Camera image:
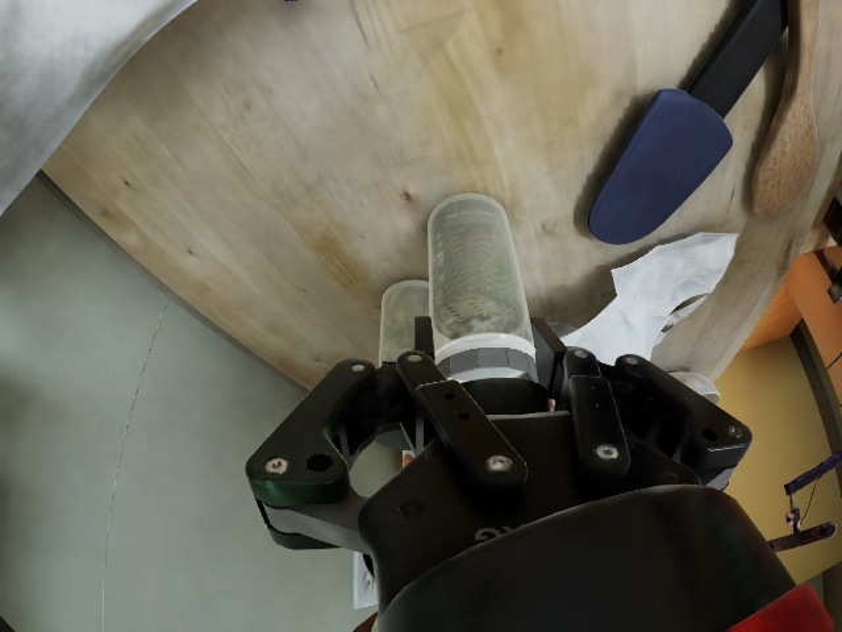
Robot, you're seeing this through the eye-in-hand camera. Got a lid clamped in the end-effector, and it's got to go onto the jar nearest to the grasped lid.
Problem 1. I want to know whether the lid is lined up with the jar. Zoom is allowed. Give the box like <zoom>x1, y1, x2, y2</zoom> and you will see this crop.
<zoom>390, 270, 580, 460</zoom>
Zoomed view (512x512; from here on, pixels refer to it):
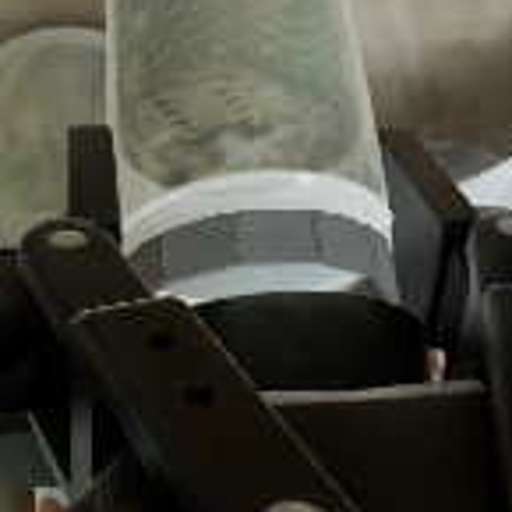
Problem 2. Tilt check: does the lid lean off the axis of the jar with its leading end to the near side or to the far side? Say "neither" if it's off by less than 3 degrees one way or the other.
neither
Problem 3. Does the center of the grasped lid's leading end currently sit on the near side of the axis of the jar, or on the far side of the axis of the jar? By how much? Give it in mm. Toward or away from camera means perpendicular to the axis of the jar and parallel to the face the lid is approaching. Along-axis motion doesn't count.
3.7 mm to the near side
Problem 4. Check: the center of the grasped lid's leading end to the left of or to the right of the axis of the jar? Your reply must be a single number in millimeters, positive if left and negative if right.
0.2
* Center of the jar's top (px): (259, 323)
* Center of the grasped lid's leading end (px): (261, 364)
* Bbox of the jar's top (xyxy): [121, 260, 395, 373]
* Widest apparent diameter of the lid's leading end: 334 px
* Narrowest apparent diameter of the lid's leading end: 125 px
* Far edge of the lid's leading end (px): (266, 417)
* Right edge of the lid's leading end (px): (426, 343)
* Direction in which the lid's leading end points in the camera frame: [-0.01, -0.81, 0.58]
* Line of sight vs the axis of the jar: 67 degrees
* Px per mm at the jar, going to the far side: 2.5
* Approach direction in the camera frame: [-0.02, -0.82, 0.57]
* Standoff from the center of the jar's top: 8.2 mm
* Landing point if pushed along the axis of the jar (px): (256, 314)
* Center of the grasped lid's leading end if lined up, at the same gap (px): (263, 372)
